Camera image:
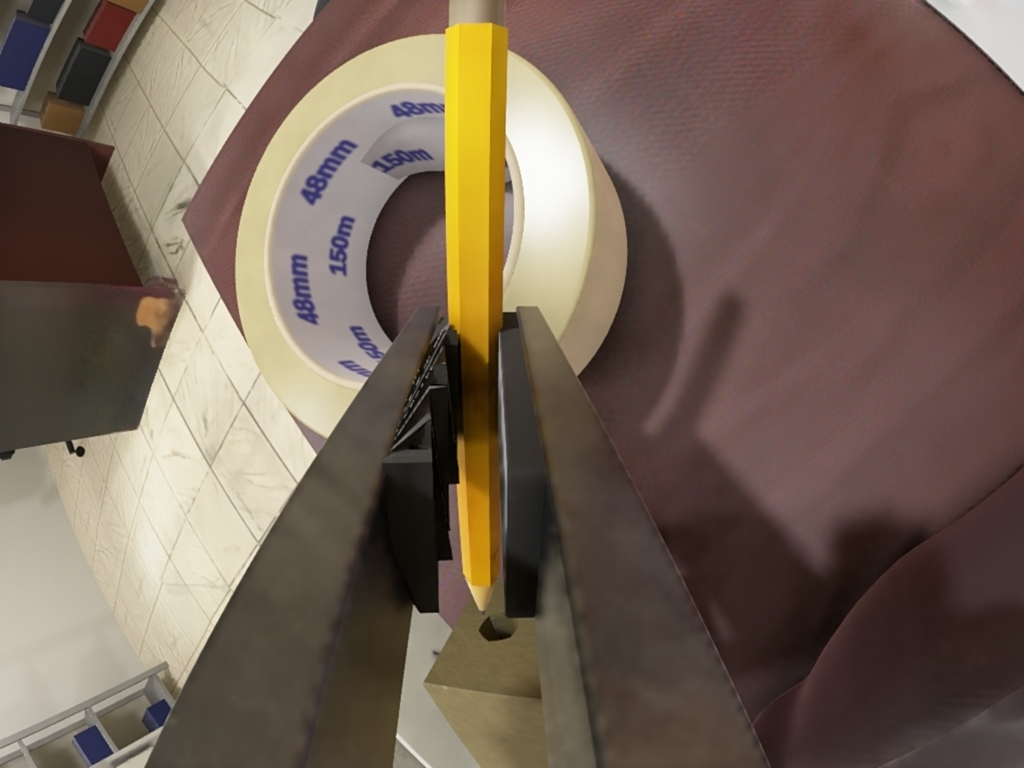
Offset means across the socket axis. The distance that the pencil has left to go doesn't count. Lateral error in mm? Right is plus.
-2.5 mm
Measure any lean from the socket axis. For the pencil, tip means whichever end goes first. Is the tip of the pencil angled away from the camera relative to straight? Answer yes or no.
yes
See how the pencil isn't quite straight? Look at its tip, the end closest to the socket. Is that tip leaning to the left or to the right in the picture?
Left
